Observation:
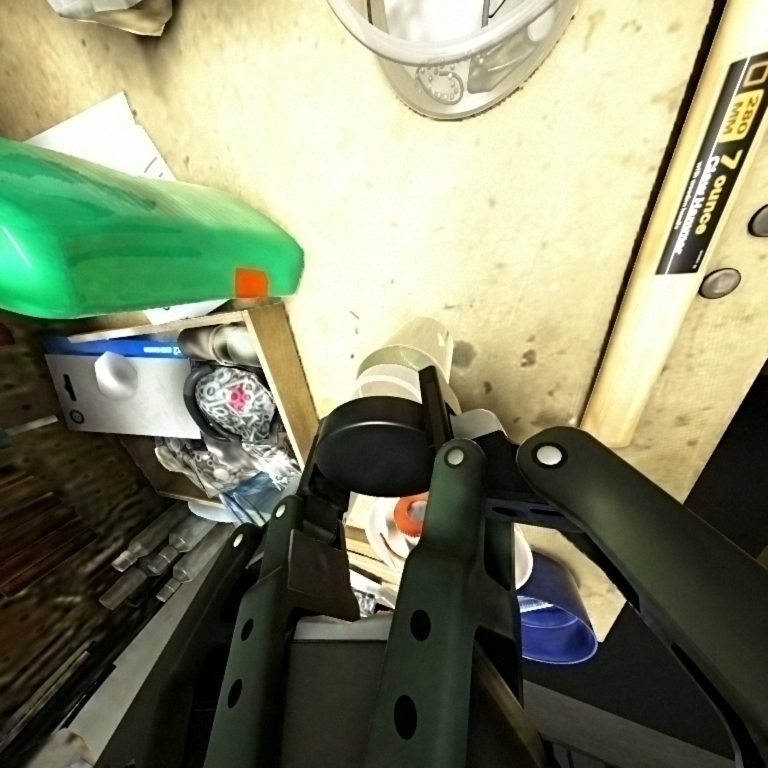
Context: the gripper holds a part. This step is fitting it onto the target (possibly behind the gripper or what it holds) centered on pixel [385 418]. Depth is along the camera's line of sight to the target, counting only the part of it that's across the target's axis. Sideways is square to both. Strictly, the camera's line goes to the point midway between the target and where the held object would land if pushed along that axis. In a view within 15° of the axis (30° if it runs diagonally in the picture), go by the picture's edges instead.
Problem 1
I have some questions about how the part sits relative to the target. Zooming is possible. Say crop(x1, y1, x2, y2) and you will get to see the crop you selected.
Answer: crop(270, 340, 470, 540)
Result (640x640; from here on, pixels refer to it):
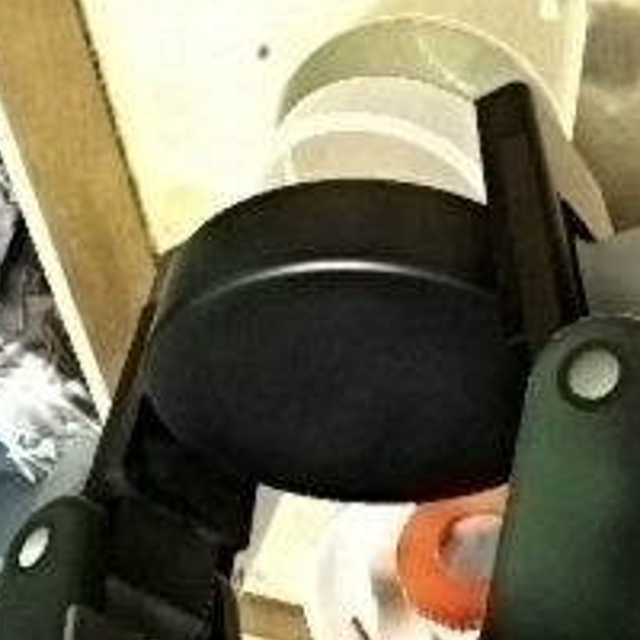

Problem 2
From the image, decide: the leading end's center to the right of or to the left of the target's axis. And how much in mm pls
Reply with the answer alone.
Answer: Right, 3.7 mm

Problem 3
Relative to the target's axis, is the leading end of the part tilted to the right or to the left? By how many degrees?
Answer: Left, 17 degrees

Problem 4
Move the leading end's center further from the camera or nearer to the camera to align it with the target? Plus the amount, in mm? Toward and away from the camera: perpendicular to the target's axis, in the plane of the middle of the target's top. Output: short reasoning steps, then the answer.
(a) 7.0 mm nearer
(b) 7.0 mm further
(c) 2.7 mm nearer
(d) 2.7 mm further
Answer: Leading end at (368, 323), target at (370, 252)
Gap along the axis ≈ 9.3 mm
Pushed straight on, it lands at (388, 279)
Its miss has a component of 16.3 px further from the camera
Scale that way ≈ 5.97 px/mm
Offset = 16.3 / 5.97 = 2.7 mm
=> c

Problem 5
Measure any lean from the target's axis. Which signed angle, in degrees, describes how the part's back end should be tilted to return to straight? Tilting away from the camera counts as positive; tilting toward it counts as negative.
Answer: -9°

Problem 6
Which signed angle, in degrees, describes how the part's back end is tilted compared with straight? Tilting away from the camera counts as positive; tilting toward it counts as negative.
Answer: +9°

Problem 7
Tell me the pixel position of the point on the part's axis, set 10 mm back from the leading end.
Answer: (363, 397)

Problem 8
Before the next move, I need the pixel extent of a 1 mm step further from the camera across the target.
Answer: 6.0

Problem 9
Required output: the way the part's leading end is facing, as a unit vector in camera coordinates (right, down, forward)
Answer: [0.06, -0.66, 0.75]

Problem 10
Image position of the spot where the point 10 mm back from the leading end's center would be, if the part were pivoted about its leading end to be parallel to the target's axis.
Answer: (343, 380)
